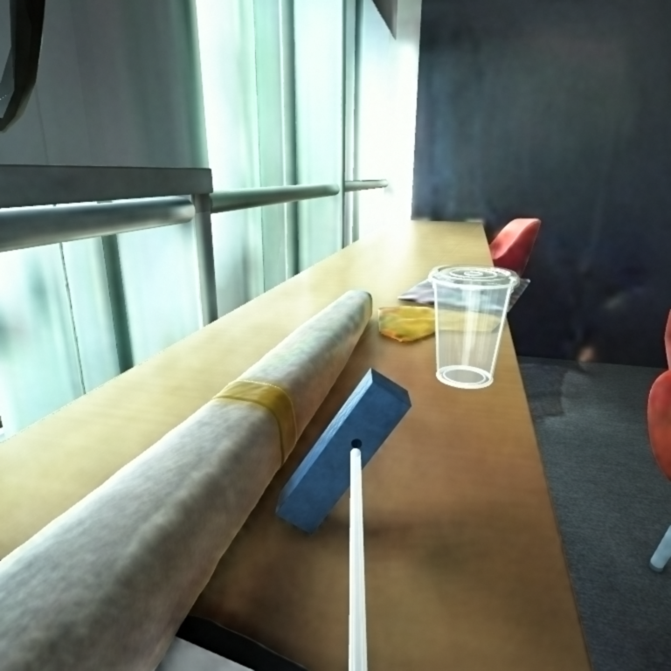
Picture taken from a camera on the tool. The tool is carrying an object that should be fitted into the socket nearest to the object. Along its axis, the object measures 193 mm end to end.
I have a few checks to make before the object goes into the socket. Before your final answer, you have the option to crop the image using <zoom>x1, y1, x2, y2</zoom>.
<zoom>310, 420, 410, 520</zoom>
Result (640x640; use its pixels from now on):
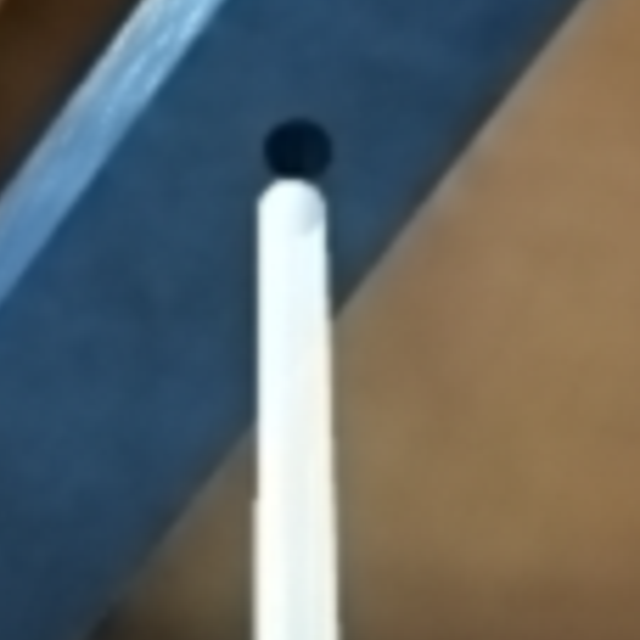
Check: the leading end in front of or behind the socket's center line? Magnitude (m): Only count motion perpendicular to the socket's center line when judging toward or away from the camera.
In front, 0.0023 m
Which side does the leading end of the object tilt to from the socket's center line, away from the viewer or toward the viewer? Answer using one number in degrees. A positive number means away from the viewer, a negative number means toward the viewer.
+0.9
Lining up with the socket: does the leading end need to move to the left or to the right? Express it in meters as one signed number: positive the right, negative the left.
+0.0007
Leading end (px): (292, 209)
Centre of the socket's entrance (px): (298, 150)
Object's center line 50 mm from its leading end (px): (296, 546)
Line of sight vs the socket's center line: 29.7 deg
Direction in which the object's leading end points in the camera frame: [0.03, -0.29, 0.96]
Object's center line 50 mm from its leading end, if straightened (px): (300, 555)
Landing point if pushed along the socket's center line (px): (290, 128)
